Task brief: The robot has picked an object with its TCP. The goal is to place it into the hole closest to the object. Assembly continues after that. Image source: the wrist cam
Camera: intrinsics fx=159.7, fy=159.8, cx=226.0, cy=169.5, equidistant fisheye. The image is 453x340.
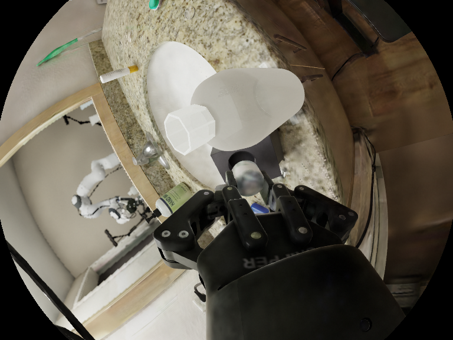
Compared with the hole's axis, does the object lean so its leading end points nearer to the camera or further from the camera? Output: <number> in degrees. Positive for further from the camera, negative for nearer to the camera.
+4

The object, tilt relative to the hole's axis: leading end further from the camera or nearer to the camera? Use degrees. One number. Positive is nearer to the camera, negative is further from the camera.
-4

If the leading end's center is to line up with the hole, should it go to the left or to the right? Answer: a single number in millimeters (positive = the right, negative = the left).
-2.2

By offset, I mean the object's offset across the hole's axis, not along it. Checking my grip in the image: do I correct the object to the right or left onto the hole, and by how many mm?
Left, 2.2 mm

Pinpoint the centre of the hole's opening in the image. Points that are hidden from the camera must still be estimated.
(242, 163)

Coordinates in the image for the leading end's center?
(245, 173)

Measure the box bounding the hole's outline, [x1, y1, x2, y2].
[228, 150, 256, 175]

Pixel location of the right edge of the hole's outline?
(256, 162)

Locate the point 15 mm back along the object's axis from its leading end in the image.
(248, 180)

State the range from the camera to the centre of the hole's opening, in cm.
18.8 cm

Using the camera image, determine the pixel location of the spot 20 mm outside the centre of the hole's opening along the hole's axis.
(243, 172)

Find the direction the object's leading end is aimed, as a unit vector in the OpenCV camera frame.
[-0.08, -0.43, 0.90]

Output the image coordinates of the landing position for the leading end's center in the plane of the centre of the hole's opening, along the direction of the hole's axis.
(244, 164)
